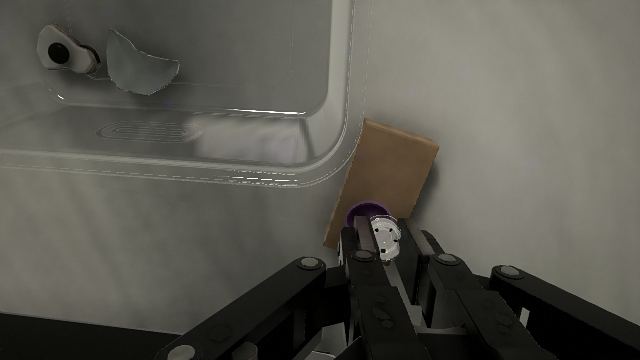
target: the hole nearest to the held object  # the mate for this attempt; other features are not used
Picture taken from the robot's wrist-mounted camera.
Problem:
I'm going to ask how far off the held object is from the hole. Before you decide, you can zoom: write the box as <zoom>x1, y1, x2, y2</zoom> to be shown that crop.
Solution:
<zoom>320, 170, 450, 300</zoom>
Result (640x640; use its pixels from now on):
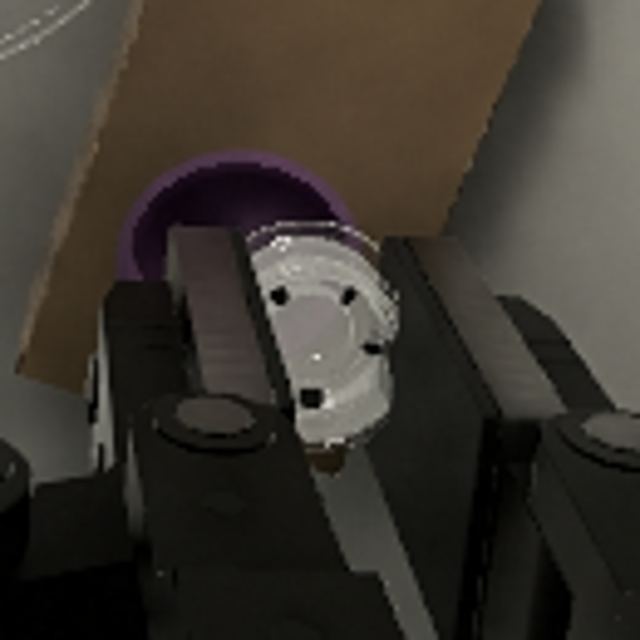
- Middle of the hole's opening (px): (238, 265)
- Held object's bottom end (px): (305, 313)
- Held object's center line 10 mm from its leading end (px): (314, 350)
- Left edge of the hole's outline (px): (129, 276)
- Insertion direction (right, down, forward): [0.09, -0.30, 0.95]
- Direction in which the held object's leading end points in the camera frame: [0.09, -0.19, 0.98]
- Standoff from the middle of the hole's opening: 1.8 mm
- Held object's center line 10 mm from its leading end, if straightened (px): (313, 362)
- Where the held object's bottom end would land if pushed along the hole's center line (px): (304, 305)
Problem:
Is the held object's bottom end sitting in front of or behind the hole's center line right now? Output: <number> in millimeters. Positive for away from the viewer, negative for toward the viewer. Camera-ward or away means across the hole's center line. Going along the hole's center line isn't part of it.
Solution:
5.0
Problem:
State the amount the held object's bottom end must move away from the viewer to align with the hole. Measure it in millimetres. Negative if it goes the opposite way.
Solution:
-5.0
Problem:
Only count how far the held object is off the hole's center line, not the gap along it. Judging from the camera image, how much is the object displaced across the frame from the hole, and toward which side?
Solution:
5.8 mm toward the right
